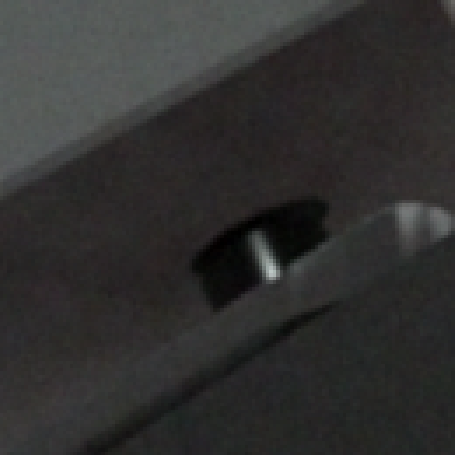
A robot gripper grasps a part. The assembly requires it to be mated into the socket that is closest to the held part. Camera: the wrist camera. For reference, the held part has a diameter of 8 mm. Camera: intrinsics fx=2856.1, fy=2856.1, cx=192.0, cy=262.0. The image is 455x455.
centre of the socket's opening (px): (260, 237)
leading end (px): (262, 254)
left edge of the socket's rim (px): (190, 271)
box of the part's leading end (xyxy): [199, 215, 324, 293]
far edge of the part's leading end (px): (274, 279)
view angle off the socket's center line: 72.4°
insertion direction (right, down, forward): [-0.41, -0.86, 0.31]
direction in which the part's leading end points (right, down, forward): [-0.40, -0.82, 0.41]
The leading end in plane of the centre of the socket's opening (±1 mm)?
yes
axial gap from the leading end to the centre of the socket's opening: 0.5 mm
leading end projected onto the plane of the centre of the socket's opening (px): (258, 247)
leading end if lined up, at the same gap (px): (263, 245)
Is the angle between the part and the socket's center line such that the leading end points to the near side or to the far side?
far side
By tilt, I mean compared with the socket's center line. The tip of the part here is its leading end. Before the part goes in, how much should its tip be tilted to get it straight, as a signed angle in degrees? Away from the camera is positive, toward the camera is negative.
-6.4°
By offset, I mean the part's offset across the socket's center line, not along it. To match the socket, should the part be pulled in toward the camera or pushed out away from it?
Pulled in
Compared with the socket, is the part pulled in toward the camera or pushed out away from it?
Pushed out
